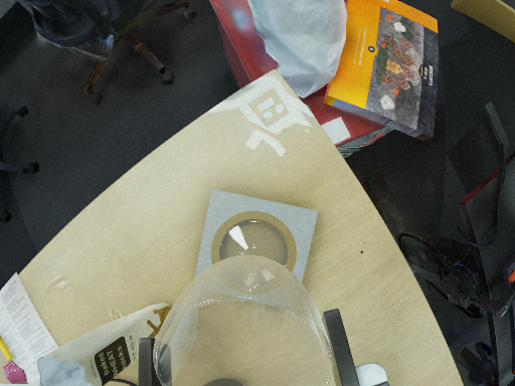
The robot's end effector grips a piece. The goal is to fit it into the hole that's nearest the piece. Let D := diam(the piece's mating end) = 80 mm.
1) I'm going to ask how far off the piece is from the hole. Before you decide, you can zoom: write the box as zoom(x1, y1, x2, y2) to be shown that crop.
zoom(130, 106, 410, 386)
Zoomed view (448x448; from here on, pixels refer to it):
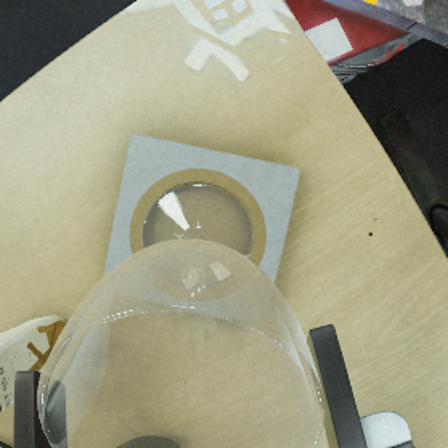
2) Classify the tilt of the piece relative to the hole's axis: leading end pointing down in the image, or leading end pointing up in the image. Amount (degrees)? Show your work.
Leading end at (197, 238)
50 mm back along its center line: (195, 259)
If it were straight, that would be at (194, 253)
The difference has a component of 5.6 px down in the image
At about 1.61 px/mm, that's 5.6 / 1.61 = 3.5 mm
Its tail end leans asin(3.5 / 50) = 4° that way, so its leading end points up in the image
Final answer: Up, 4 degrees
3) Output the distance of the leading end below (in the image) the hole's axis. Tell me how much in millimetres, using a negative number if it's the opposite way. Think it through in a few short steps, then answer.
Leading end at (197, 238), hole at (197, 237)
Gap along the axis ≈ 4.8 mm
Pushed straight in, it lands at (197, 236)
Its miss has a component of 0.3 px up in the image
Scale that way ≈ 1.35 px/mm
Offset = 0.3 / 1.35 = 0.2 mm
Final answer: -0.2
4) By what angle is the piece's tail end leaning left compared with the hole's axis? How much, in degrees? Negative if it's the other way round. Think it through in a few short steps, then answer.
Leading end at (197, 238)
50 mm back along its center line: (195, 259)
If it were straight, that would be at (194, 253)
The difference has a component of 0.9 px right
At about 1.67 px/mm, that's 0.9 / 1.67 = 0.5 mm
Its tail end leans asin(0.5 / 50) = 1° that way, so its leading end points left
Final answer: -1
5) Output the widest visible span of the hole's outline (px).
111 px
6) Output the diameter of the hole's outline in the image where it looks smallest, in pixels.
107 px
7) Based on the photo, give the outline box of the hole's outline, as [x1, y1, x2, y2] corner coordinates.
[142, 182, 252, 289]
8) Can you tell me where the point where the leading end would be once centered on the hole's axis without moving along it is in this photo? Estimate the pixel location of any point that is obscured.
(197, 238)
